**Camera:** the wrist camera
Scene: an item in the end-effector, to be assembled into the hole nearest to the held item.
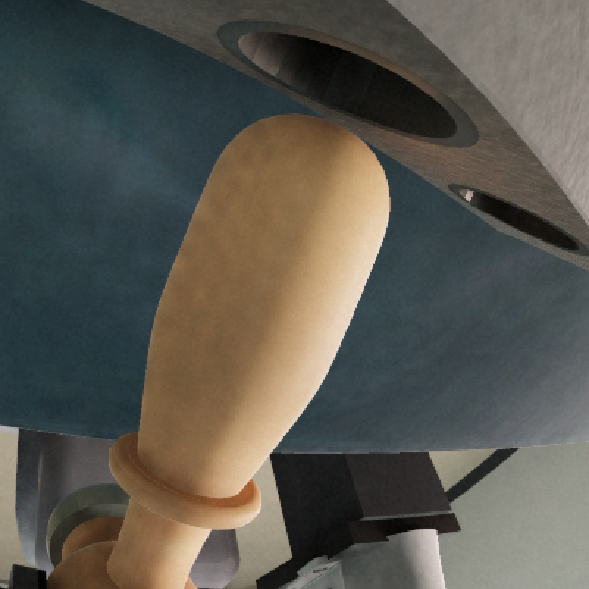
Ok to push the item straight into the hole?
Not yet. Swing the item's rear end 12° to the far side, pivoting on its leading end. Move the item 18.7 mm to the near side. Then slide it straight in.
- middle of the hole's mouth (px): [346, 88]
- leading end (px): [328, 129]
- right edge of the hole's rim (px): [451, 137]
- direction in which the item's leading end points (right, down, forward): [0.38, -0.92, -0.03]
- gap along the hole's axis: 3.4 mm
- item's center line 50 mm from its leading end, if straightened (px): [220, 385]
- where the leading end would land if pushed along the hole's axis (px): [336, 111]
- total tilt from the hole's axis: 12°
